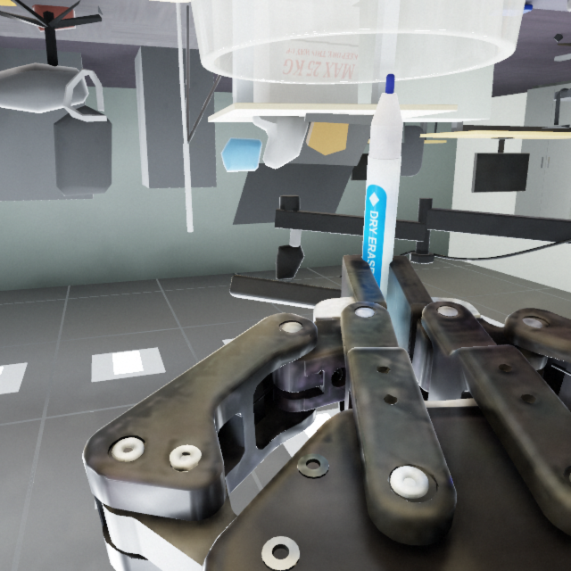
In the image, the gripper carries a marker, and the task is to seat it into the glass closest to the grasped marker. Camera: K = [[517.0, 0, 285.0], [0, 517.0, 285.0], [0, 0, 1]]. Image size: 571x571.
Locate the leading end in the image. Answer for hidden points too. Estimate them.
[390, 73]
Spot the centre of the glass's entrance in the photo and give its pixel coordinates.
[352, 64]
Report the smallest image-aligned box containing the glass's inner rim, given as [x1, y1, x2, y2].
[215, 34, 499, 83]
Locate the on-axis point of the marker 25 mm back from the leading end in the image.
[384, 166]
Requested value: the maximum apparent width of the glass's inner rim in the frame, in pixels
285
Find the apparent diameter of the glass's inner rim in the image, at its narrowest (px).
47
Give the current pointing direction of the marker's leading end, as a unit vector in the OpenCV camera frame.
[-0.01, -0.90, -0.44]
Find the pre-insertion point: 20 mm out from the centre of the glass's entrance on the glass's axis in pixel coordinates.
[351, 144]
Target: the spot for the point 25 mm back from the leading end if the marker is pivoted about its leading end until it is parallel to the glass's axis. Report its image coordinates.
[388, 168]
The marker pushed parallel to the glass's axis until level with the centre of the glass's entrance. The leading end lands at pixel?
[391, 66]
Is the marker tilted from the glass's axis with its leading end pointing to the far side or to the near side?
near side
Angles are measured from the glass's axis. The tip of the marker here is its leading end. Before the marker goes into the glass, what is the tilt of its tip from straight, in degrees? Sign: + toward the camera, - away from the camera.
+11°
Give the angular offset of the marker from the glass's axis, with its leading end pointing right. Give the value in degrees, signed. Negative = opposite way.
+2
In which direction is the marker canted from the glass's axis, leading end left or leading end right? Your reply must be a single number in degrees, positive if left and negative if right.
-2
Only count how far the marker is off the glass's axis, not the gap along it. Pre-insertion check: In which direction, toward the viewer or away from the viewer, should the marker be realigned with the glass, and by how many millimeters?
Toward the viewer, 5.9 mm
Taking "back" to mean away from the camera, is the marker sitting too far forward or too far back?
too far back
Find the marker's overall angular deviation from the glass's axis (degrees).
12
